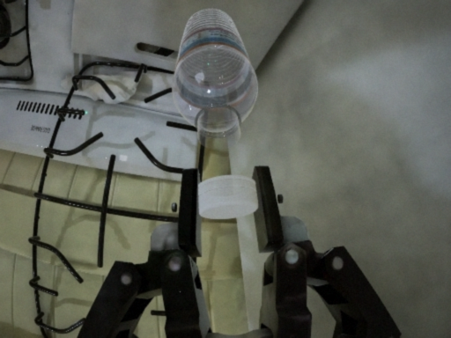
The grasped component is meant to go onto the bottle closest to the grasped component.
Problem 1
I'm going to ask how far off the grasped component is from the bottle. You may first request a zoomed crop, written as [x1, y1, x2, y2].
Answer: [140, 40, 320, 220]
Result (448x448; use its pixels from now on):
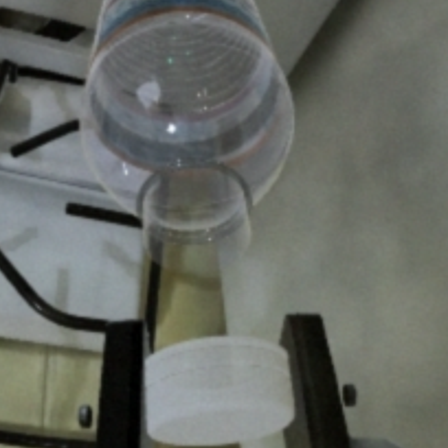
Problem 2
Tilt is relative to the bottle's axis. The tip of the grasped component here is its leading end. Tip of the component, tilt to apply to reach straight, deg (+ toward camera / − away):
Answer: -5°
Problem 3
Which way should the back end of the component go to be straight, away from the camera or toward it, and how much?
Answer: Toward the camera, 5 degrees.
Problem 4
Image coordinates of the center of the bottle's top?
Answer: (194, 207)
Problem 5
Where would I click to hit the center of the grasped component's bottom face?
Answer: (214, 367)
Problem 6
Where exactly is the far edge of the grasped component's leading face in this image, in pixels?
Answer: (216, 391)
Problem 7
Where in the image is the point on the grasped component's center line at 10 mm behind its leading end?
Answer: (219, 417)
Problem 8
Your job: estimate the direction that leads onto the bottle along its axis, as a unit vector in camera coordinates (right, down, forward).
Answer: [-0.09, -0.84, 0.53]
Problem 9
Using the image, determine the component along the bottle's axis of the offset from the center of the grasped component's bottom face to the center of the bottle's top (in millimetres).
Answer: 43
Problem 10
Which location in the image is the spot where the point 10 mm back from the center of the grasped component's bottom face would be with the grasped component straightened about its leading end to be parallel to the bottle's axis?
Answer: (219, 416)
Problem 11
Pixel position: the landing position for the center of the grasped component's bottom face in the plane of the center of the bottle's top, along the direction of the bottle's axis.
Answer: (198, 207)
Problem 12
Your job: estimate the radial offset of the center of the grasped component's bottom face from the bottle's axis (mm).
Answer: 1
